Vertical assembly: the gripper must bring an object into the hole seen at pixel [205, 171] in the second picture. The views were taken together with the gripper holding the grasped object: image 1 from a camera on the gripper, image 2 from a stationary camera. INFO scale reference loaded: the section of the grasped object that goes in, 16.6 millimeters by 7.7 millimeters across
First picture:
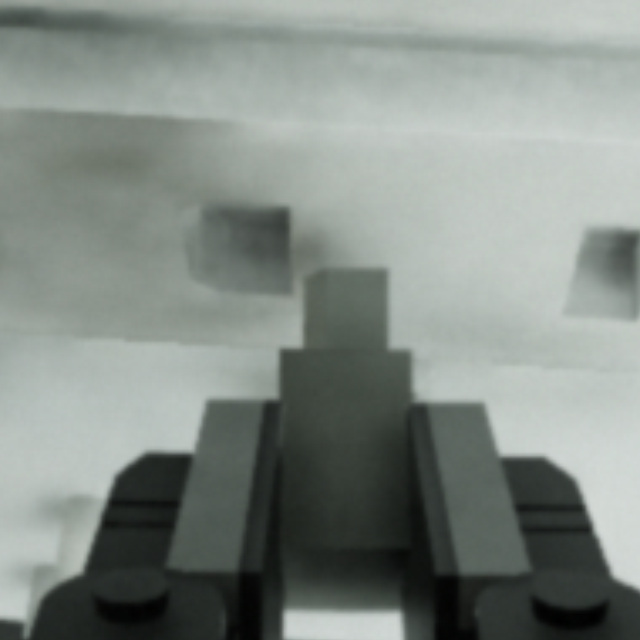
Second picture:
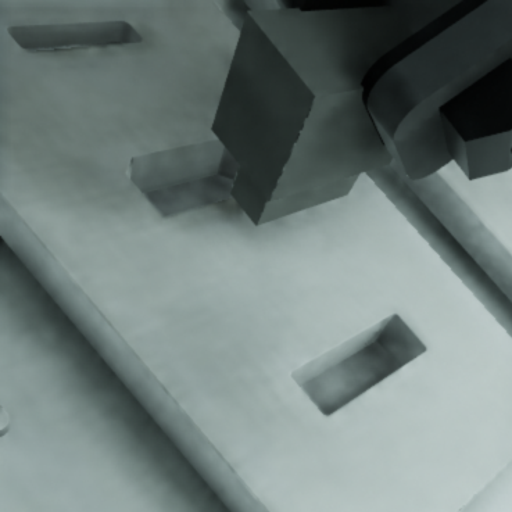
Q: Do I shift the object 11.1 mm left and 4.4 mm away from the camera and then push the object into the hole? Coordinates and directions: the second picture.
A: No. Swing the object's rear end 2.1 deg left and 2.9 deg away from the camera, pivoting on its leading end. Then make that move, and slide it straight in.
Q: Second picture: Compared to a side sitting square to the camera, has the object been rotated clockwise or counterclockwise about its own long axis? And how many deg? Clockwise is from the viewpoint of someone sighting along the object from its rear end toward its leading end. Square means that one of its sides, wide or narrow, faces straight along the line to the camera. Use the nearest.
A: 35.7 deg clockwise
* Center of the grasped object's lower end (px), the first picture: (345, 305)
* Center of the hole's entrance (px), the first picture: (238, 251)
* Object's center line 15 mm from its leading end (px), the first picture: (344, 455)
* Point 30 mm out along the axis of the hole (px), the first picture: (207, 545)
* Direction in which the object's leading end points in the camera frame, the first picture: [0.02, -0.90, 0.44]
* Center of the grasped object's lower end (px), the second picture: (288, 188)
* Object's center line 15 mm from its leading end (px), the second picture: (323, 116)
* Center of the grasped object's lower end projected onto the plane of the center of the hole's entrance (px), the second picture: (276, 219)
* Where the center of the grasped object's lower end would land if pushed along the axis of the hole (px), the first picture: (350, 239)
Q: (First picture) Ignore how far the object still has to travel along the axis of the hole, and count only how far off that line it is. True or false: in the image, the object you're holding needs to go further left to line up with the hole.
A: True
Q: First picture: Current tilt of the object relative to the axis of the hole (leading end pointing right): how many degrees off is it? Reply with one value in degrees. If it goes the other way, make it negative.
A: -3.6
